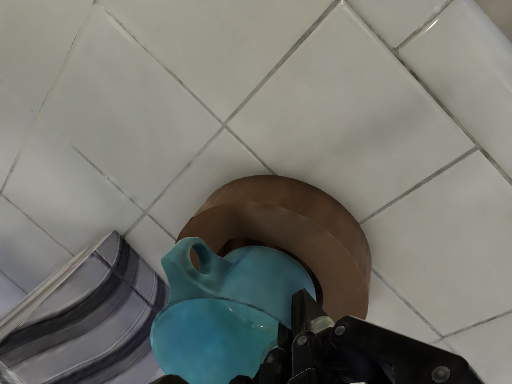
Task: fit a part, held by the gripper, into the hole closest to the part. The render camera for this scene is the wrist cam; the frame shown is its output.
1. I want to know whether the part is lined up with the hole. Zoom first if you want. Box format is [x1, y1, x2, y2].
[150, 114, 420, 384]
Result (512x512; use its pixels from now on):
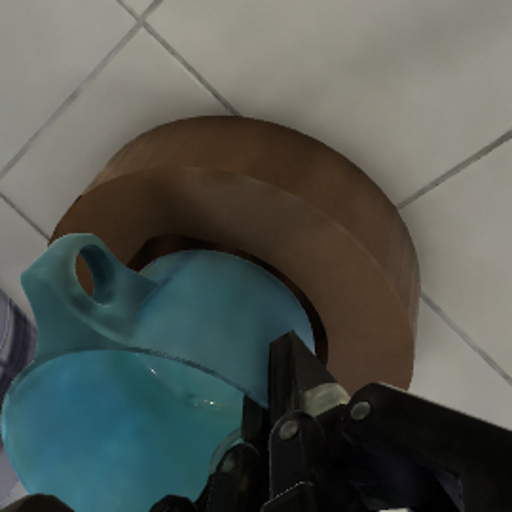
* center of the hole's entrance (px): [215, 333]
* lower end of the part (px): [219, 324]
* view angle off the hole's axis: 46.3 deg
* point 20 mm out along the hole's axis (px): [198, 373]
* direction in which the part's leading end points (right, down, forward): [0.29, -0.46, 0.84]
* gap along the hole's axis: 3 mm
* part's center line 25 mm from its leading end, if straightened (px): [197, 376]
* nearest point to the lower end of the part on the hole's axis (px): [212, 339]
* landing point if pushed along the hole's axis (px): [221, 319]

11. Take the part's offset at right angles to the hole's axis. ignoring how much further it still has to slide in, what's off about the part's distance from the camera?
it's too close

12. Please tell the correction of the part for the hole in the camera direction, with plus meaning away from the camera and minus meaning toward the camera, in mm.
+8 mm

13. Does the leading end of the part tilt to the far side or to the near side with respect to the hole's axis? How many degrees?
1.0 deg to the far side
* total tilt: 1.0 deg
